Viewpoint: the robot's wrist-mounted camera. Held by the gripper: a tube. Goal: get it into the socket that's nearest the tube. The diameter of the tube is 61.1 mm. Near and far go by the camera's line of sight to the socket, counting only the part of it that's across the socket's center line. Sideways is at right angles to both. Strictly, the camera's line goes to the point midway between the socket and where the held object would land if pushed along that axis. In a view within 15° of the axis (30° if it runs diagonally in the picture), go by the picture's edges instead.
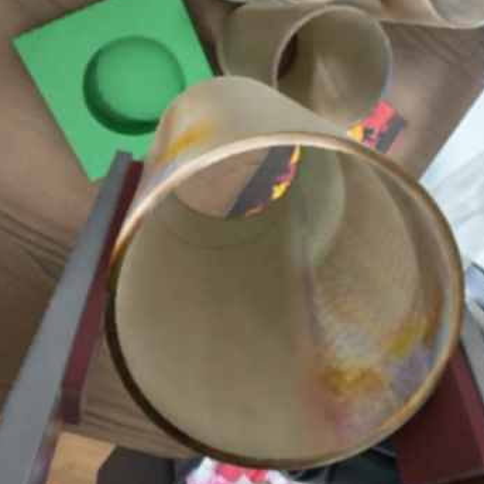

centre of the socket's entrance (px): (135,87)
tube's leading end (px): (229,150)
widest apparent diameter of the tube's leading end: 151 px
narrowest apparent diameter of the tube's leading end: 145 px
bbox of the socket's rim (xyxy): [82, 35, 186, 135]
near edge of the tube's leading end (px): (195,84)
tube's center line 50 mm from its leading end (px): (247,200)

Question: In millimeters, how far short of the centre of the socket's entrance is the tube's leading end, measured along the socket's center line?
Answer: Unclear when looking along the axis: probably 76 to 101 mm. A side view would help.
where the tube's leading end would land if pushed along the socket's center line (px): (186,96)
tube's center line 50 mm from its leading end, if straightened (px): (279,215)

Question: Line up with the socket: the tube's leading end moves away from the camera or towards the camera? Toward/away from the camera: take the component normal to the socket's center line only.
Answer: towards

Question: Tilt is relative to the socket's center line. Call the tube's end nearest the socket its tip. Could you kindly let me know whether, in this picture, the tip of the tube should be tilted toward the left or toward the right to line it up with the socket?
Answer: The tip should be tilted toward the left.

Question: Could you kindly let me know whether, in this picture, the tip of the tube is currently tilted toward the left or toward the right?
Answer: The tip is tilted toward the right.

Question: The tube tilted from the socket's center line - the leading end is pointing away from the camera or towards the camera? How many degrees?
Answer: away, 11°
